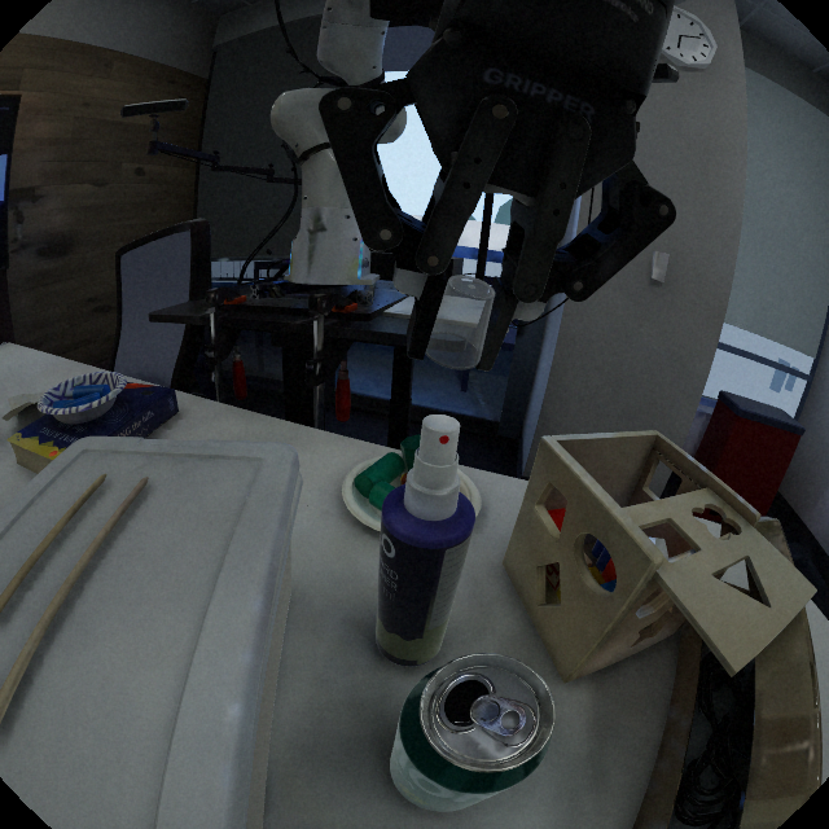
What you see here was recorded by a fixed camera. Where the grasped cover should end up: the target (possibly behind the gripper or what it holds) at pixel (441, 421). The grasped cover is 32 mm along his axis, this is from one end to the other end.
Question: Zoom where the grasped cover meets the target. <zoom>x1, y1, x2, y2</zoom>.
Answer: <zoom>310, 220, 580, 490</zoom>
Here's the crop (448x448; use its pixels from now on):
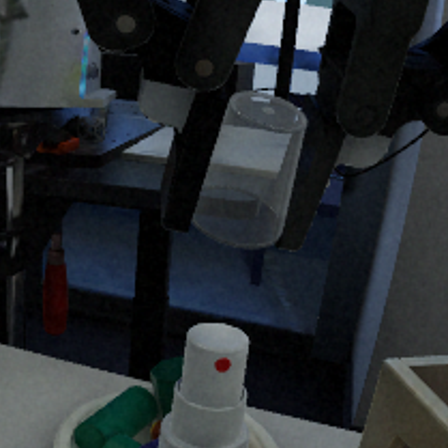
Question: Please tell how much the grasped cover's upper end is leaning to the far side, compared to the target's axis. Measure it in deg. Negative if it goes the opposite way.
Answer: -19
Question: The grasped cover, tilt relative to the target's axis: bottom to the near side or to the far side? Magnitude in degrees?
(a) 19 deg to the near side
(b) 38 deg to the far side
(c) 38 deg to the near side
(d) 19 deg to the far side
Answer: d
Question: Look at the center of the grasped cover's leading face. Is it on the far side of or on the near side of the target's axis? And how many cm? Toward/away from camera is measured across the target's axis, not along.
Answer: near side, 0.05 cm
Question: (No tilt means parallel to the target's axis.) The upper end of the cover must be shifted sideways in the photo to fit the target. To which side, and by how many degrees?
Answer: Left, 9°
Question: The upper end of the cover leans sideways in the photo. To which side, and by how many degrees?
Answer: Right, 9°
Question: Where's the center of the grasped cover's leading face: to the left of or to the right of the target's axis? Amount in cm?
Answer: right, 0.01 cm
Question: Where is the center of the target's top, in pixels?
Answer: (218, 335)
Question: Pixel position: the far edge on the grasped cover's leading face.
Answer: (240, 191)
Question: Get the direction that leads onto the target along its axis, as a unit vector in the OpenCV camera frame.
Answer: [-0.09, 0.90, 0.43]
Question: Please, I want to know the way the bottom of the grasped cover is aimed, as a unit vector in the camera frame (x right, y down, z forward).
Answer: [-0.20, 0.69, 0.70]
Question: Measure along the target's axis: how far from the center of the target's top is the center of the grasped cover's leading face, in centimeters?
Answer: 3.44 cm
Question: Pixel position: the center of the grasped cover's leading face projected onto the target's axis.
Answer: (234, 216)
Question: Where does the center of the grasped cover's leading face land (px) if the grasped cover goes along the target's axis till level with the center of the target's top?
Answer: (218, 336)
